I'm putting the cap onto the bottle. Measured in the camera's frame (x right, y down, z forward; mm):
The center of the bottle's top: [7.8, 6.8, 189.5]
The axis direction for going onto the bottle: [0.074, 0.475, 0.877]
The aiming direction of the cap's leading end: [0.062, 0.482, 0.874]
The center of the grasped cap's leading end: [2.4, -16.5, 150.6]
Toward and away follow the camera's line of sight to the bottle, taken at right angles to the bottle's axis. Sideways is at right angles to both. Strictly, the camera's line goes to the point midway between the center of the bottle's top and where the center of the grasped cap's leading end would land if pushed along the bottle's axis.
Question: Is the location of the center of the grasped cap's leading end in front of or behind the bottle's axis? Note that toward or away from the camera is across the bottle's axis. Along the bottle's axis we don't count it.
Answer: Behind

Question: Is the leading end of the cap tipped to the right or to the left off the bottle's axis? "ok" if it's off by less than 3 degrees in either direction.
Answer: ok

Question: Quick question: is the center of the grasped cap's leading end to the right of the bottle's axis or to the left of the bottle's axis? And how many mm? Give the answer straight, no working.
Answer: Left, 1.9 mm

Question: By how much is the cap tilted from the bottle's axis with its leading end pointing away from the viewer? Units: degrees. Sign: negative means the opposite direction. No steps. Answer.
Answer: 0
